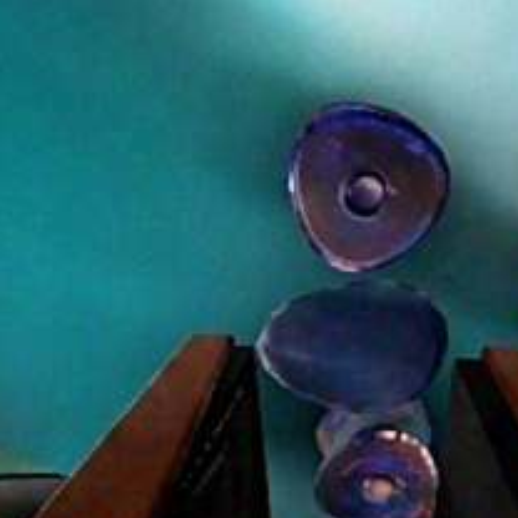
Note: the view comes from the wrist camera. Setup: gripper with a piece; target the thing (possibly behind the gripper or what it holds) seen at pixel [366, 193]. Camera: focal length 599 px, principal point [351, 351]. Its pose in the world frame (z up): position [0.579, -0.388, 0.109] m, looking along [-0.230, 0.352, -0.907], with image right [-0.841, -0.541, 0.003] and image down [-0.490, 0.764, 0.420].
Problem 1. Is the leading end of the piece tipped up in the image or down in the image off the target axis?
Up
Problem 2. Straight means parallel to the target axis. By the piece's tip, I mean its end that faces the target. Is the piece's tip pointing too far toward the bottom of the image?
No
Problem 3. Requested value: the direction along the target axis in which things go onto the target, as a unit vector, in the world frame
[0.00, 0.00, -1.00]
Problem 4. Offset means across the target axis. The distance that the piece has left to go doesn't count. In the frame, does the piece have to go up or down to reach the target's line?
It has to go up in the frame.
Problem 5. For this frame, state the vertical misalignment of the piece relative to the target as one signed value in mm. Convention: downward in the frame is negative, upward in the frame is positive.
-11.2 mm
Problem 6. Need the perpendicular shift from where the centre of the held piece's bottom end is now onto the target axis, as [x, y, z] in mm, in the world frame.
[4.7, -10.3, 0.0]
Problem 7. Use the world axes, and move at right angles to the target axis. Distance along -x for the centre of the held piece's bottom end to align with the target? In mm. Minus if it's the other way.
-4.7
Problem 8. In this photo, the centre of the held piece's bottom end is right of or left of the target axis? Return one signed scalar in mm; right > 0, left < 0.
-1.6
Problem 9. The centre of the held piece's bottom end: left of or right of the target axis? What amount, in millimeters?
Left, 1.6 mm
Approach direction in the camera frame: [0.00, -0.42, 0.91]
